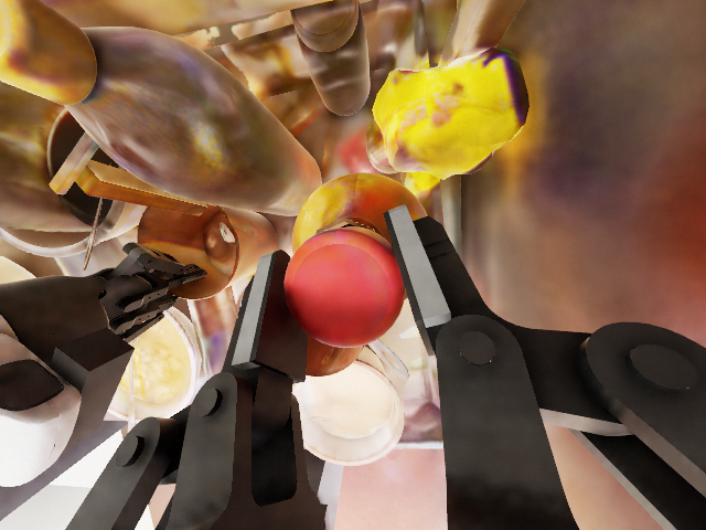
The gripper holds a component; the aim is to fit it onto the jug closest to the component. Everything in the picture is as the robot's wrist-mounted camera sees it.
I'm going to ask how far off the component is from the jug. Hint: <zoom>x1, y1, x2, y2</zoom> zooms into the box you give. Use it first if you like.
<zoom>270, 180, 440, 350</zoom>
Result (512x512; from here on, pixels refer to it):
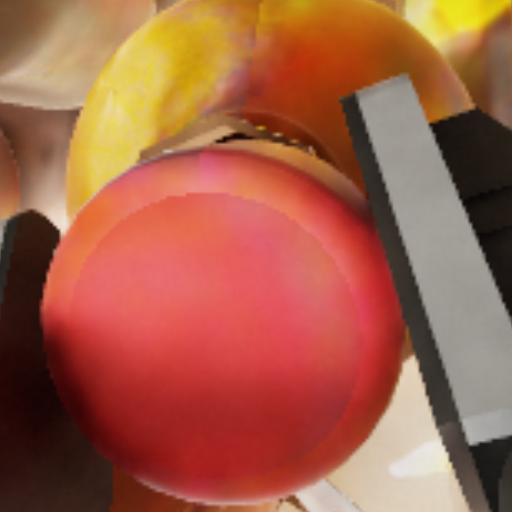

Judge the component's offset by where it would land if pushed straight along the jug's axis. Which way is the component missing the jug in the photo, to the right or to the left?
It's missing it to the right.

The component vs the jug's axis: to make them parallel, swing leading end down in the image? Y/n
yes

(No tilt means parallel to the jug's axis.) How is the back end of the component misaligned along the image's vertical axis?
Tilted down

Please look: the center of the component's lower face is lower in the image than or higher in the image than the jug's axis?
lower

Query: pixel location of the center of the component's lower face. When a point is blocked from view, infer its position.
(249, 286)

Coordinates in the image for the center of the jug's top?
(225, 233)

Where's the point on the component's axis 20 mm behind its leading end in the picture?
(216, 335)

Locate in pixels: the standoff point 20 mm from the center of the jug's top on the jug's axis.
(194, 256)

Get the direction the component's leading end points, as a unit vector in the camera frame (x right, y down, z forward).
[0.16, -0.19, 0.97]

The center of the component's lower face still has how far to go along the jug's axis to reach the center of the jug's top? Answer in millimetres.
Unclear from nearly end-on: about 0 to 8 mm. A side view would help.

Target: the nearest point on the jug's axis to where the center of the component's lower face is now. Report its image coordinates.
(220, 237)

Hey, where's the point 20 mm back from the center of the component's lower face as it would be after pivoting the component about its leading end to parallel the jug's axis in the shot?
(224, 326)

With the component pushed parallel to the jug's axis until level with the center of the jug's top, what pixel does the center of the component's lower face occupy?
(253, 280)
